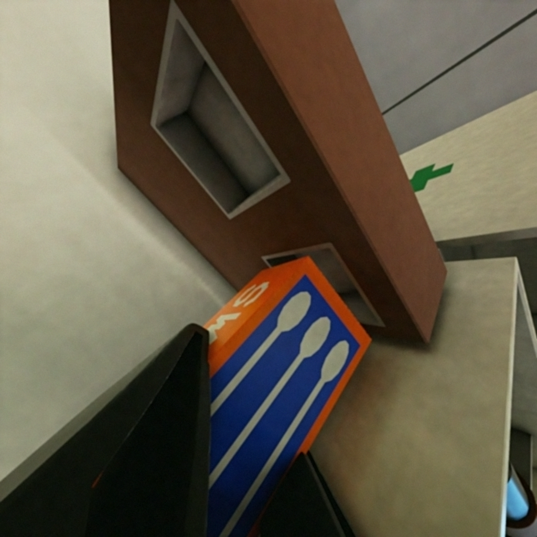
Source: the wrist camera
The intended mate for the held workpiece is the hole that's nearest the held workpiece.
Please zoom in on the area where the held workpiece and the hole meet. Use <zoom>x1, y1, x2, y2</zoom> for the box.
<zoom>140, 170, 450, 480</zoom>
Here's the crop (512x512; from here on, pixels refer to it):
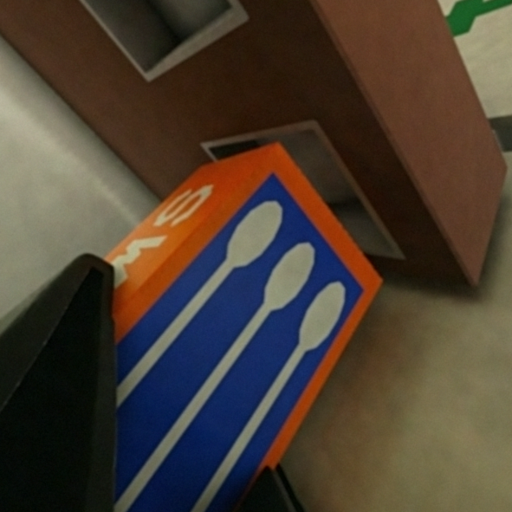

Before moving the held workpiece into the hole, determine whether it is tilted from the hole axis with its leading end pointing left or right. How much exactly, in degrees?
right, 6°

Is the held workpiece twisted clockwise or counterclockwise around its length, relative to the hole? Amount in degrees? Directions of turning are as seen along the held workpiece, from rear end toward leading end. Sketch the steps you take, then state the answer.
Across its leading end, its midline runs from (233,155) to (322,269)
Matched to the hole, that would run from (239,154) to (314,267)
So it's rolled about 9° counterclockwise
Answer: counterclockwise, 9°

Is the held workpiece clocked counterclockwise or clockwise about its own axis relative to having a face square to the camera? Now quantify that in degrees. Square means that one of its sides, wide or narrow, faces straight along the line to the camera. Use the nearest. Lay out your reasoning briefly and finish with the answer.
Across its leading end, its midline runs from (233,155) to (322,269)
Square to the camera, that would run from (221,167) to (344,268)
So it's rolled about 27° clockwise
Answer: clockwise, 27°

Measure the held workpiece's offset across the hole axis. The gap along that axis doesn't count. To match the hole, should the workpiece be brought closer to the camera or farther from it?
Farther

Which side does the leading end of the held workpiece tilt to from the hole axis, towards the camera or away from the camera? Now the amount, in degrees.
0°
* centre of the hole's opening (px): (292,195)
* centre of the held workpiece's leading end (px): (279,214)
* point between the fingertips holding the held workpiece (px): (157,355)
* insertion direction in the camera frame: [0.56, -0.70, 0.45]
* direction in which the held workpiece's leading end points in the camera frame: [0.65, -0.63, 0.42]
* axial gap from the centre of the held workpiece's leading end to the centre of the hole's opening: 8.0 mm
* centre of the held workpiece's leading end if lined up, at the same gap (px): (277,220)
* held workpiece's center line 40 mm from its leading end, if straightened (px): (174,382)
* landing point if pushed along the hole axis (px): (295,189)
